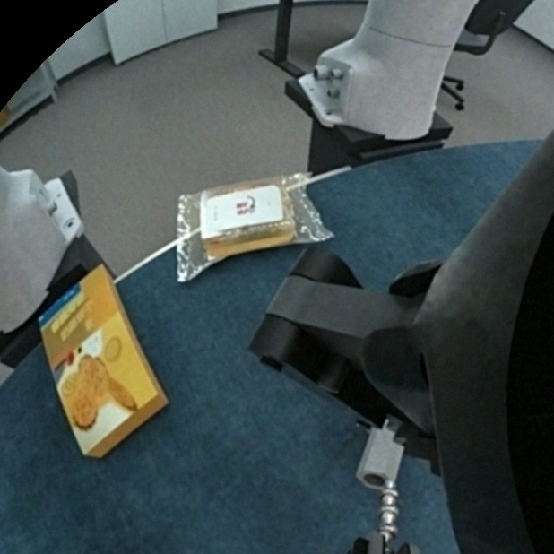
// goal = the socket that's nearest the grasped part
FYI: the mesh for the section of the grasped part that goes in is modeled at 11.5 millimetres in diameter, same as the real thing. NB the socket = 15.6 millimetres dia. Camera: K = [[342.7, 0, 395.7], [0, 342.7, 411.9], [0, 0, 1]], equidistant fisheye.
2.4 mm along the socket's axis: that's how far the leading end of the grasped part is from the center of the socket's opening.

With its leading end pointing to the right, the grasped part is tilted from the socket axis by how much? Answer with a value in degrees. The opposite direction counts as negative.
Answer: -6.1

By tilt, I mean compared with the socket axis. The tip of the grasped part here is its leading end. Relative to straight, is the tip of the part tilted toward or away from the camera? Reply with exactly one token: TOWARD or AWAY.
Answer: AWAY

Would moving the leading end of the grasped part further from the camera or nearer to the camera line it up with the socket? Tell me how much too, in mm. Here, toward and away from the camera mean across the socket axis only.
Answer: 6.2 mm further

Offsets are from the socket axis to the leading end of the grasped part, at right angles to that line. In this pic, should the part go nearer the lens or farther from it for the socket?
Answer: Farther

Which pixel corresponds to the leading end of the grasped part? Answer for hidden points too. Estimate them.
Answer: [389, 483]

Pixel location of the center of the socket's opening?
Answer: [374, 480]

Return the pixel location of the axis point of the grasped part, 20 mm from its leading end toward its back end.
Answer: [388, 502]

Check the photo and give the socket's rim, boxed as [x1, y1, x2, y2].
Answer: [363, 473, 386, 486]

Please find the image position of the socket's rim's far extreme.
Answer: [373, 485]

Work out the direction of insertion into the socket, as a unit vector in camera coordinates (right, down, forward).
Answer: [0.22, -0.72, 0.66]

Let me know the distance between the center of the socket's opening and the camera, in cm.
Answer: 22.5 cm

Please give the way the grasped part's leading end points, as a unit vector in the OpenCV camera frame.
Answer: [0.02, -0.39, 0.92]

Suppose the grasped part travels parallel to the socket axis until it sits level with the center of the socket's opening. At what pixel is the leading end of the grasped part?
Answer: [390, 480]
